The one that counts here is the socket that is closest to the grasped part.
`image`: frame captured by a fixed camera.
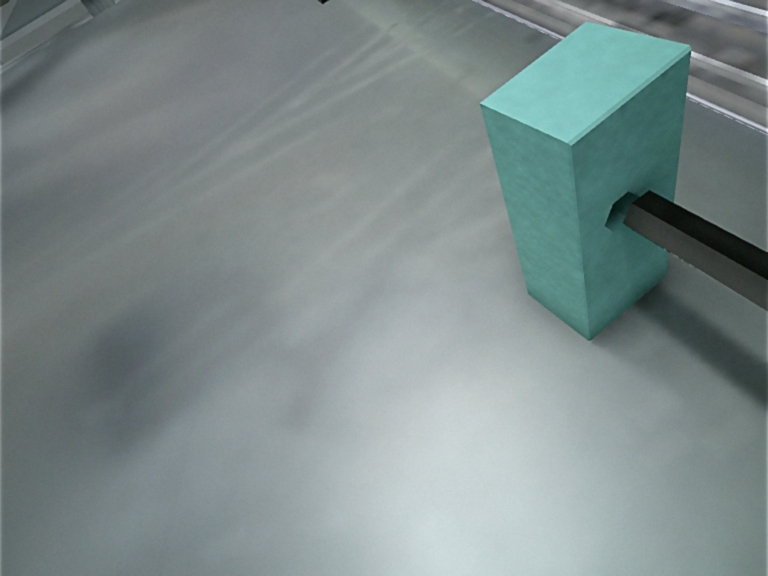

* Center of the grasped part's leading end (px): (640, 210)
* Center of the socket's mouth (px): (622, 211)
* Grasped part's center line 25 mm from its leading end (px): (760, 278)
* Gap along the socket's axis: 1.4 mm
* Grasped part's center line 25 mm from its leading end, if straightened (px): (766, 274)
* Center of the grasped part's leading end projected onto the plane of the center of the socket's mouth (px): (634, 207)

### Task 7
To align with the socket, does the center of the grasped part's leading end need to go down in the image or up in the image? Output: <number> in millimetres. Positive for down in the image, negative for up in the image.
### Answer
+1.7

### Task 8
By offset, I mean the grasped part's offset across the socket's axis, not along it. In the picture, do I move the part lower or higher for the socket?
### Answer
Move it lower in the picture.

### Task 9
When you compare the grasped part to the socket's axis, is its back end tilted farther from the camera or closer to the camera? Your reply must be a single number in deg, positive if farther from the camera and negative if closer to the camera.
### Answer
-2

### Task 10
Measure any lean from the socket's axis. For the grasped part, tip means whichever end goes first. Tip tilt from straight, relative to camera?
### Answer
2° away from the camera.

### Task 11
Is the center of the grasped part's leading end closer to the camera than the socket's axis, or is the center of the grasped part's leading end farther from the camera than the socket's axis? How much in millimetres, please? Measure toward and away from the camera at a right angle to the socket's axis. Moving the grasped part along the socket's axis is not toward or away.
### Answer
Farther, 3.4 mm

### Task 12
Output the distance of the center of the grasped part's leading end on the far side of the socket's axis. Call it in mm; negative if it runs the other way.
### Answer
+3.4

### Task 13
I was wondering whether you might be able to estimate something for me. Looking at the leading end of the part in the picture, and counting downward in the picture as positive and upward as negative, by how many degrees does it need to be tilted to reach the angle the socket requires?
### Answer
+2°
